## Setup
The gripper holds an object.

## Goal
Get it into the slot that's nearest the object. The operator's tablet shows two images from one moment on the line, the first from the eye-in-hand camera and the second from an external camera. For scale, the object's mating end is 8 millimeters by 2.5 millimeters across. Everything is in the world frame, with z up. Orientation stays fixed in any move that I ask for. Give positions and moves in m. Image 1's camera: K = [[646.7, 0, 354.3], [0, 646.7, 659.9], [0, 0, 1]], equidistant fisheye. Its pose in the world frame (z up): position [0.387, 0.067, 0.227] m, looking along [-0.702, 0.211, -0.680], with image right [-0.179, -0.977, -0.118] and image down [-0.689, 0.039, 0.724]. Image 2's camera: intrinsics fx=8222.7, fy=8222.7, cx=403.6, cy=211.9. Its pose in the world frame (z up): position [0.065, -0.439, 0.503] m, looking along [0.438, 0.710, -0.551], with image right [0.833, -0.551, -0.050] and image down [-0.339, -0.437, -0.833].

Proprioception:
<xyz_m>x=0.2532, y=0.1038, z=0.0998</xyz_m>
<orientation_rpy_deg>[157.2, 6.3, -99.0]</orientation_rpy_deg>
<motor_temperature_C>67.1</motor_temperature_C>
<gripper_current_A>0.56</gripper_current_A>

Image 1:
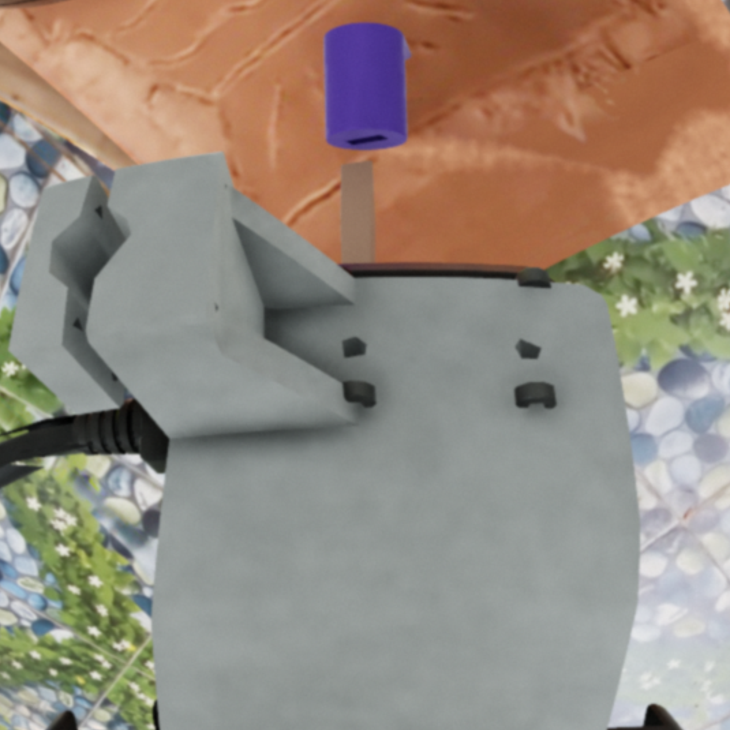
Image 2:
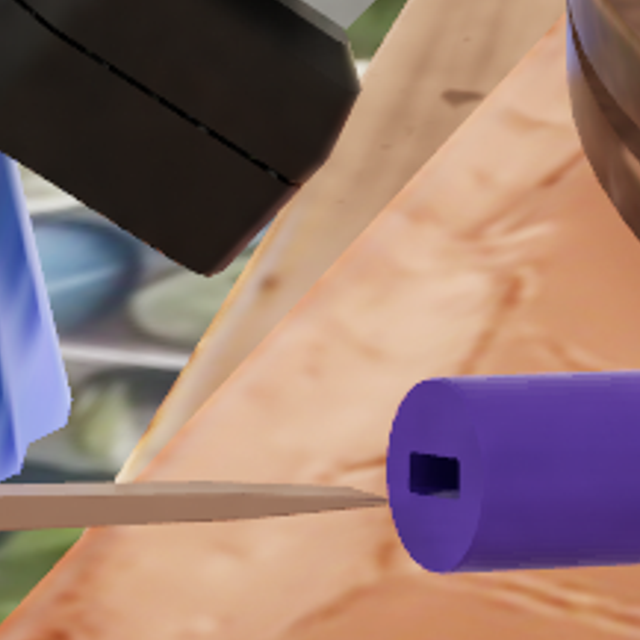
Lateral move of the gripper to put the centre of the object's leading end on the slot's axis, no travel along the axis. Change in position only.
x=0.0007, y=-0.0029, z=0.0034
